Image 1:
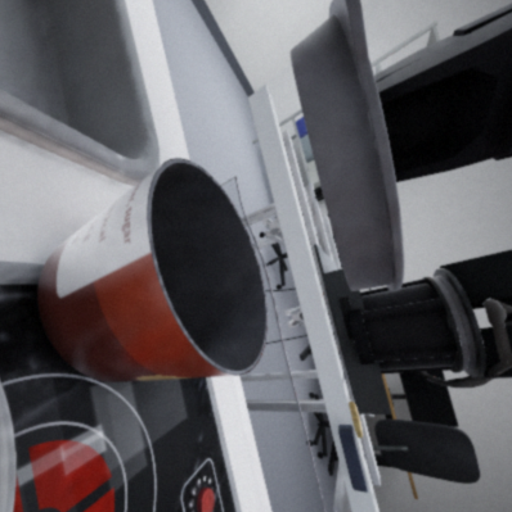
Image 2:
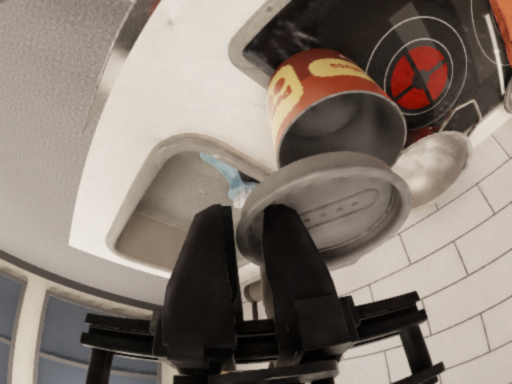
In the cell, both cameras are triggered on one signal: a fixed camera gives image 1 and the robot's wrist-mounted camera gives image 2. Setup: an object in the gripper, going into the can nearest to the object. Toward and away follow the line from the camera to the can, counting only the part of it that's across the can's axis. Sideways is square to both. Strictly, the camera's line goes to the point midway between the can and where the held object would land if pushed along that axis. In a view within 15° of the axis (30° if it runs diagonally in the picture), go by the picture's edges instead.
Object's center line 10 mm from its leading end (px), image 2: [328, 234]
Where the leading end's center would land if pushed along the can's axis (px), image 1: [230, 228]
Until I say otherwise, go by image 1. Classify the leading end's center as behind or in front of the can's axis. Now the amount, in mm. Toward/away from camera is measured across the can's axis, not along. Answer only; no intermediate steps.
Behind, 15.2 mm
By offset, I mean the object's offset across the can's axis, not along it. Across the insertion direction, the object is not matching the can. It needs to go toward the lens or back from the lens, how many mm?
Toward the lens, 15.2 mm.
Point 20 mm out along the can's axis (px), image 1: [292, 242]
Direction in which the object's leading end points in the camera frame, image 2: [-0.08, -0.75, 0.65]
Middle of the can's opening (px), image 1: [225, 266]
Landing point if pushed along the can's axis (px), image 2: [306, 159]
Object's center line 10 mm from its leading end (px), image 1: [365, 166]
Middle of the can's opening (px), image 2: [345, 152]
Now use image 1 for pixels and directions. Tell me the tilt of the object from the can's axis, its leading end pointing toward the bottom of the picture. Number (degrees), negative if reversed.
-1
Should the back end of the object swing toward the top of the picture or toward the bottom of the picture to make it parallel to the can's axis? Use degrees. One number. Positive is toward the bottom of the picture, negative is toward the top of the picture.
-1
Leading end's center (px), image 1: [322, 185]
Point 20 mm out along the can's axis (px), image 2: [360, 185]
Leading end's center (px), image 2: [322, 212]
